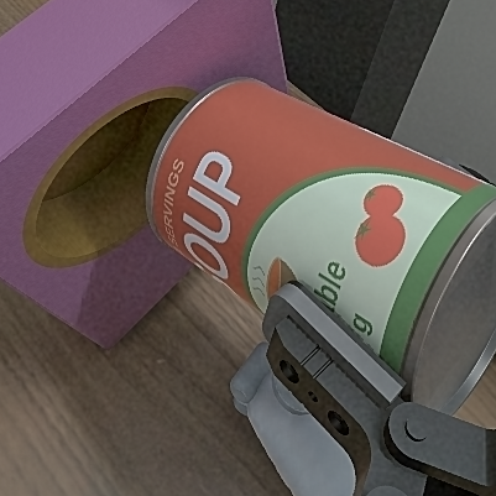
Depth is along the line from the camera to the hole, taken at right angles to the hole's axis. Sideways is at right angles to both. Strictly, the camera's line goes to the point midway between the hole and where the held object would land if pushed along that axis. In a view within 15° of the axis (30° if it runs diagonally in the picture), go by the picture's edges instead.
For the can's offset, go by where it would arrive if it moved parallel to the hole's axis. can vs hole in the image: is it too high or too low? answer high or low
high

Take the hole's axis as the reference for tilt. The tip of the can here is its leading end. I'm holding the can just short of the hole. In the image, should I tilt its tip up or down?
Up

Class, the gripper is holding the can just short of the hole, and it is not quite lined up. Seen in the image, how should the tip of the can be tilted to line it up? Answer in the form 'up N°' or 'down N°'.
up 9°

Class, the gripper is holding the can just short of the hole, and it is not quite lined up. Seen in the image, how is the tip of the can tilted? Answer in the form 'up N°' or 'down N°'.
down 9°

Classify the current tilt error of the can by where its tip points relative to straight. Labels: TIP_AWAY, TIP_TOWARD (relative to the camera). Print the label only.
TIP_AWAY

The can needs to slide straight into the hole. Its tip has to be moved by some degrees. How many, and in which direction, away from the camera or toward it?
15 degrees, toward the camera.

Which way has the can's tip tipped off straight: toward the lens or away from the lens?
Away from the lens, by 15°.

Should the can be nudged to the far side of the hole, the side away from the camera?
No

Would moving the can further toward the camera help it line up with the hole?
Yes

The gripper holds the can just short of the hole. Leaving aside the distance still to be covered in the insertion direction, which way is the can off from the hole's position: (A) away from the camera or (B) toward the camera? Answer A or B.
A
